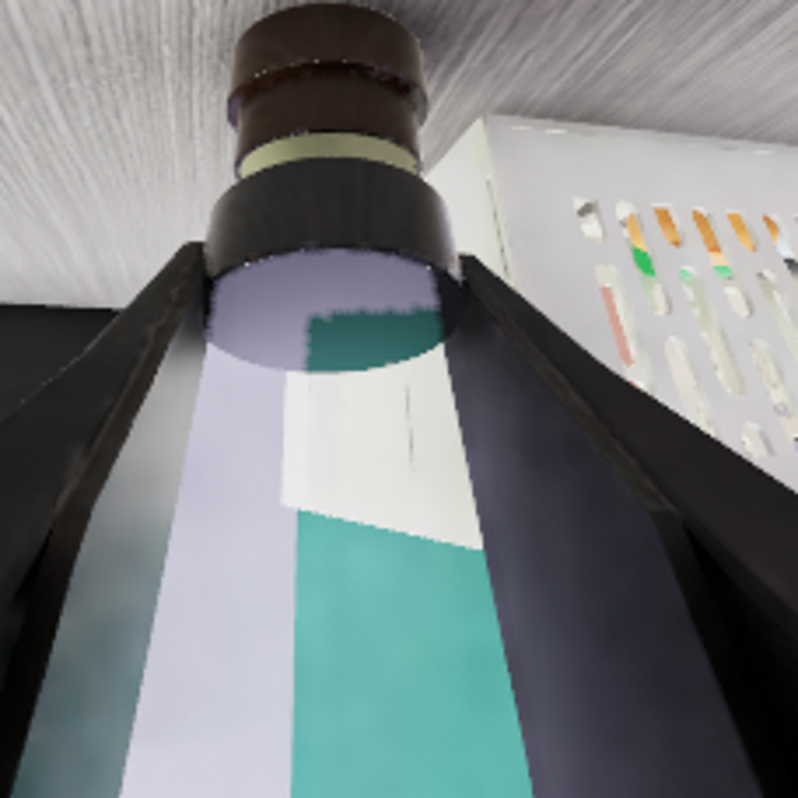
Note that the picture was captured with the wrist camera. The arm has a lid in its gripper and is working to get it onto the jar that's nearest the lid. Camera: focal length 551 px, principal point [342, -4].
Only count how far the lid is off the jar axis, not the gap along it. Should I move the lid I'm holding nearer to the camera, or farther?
I should move it farther.

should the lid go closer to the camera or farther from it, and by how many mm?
farther from the camera, 5.4 mm

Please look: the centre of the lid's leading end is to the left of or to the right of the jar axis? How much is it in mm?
Right, 0.2 mm

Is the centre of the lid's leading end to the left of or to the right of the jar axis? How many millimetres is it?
Right, 0.2 mm

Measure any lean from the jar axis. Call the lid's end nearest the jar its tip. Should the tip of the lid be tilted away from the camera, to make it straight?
No

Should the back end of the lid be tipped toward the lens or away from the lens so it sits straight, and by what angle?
Away from the lens, 13°
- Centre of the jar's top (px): [328, 174]
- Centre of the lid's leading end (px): [330, 231]
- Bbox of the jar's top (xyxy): [232, 130, 423, 208]
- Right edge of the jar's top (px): [423, 172]
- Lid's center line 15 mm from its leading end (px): [331, 315]
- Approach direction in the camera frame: [-0.03, -0.76, 0.65]
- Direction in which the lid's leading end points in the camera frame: [-0.03, -0.59, 0.80]
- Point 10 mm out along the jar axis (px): [329, 222]
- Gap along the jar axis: 13.3 mm
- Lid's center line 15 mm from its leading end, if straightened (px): [331, 322]
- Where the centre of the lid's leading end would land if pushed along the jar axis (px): [329, 163]
